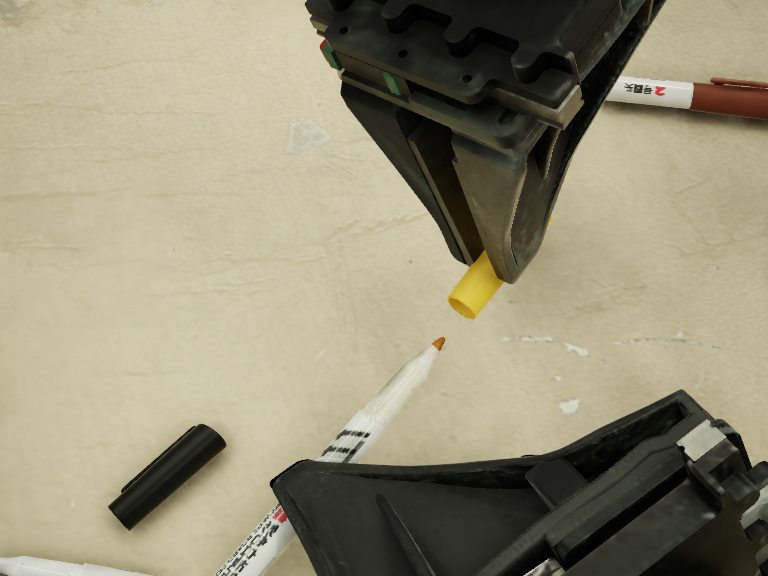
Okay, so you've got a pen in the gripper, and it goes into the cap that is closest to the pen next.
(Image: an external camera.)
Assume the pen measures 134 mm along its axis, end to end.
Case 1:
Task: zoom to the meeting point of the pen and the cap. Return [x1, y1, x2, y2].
[340, 260, 490, 410]
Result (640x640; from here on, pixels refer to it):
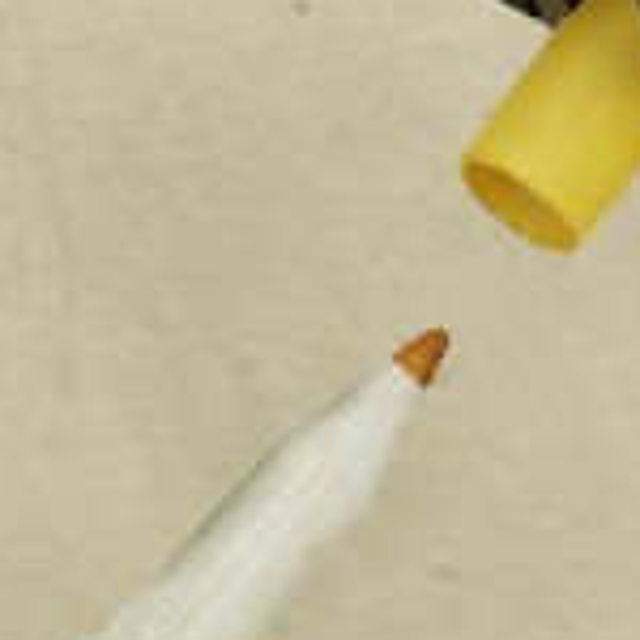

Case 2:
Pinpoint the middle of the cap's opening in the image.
(516, 205)

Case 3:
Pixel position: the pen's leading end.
(444, 331)

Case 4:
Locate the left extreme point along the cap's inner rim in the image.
(464, 165)

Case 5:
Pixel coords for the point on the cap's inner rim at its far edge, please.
(504, 221)

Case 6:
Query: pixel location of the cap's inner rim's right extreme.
(569, 245)

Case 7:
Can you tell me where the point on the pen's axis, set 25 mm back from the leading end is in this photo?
(218, 593)

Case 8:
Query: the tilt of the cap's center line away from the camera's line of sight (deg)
72.2°

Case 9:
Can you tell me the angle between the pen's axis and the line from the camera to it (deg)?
75.6°

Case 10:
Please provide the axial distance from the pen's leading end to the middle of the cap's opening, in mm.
10.3 mm

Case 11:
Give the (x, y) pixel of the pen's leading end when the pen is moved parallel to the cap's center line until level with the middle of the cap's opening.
(529, 221)

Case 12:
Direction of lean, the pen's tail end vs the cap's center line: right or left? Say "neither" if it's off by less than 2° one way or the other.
Left

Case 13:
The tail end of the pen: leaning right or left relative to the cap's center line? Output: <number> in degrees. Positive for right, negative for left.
-3.2

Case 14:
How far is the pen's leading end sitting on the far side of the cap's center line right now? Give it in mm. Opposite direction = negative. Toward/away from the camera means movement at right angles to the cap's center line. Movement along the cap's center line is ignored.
1.2
